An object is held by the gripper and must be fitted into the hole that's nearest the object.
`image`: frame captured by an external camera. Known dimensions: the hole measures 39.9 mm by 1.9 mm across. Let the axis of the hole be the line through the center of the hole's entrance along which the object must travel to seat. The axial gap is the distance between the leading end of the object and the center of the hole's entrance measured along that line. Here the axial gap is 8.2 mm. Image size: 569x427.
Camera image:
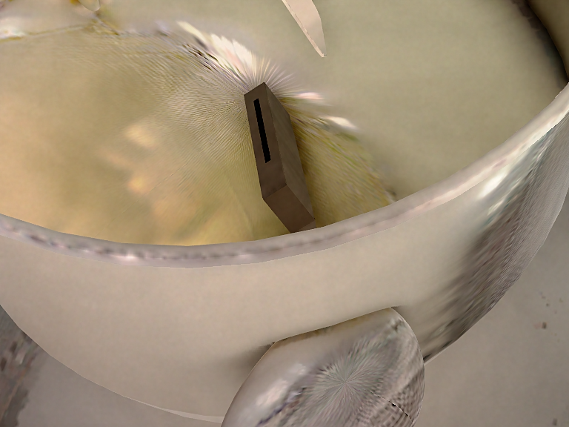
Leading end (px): (322, 37)
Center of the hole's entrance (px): (261, 129)
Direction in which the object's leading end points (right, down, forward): [0.53, 0.70, 0.48]
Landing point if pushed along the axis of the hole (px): (336, 56)
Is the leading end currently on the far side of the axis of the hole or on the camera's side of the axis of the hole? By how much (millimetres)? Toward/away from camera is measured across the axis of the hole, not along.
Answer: Far side, 9.1 mm
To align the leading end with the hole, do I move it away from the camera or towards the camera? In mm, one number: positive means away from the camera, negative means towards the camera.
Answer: -9.1
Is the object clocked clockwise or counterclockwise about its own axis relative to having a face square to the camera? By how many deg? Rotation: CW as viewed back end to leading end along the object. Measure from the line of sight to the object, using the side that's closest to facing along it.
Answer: Clockwise, 10°
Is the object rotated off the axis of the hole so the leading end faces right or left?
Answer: Left
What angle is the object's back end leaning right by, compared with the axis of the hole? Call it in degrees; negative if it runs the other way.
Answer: 2
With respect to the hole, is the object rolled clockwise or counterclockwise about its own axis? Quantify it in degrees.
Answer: Clockwise, 3°
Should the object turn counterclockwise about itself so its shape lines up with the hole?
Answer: Yes
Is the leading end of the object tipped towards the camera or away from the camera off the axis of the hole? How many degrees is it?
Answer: Towards, 2°
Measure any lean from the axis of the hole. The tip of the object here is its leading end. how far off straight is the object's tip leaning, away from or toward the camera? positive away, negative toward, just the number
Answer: -2°
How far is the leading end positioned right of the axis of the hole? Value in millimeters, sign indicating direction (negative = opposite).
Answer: 32.4
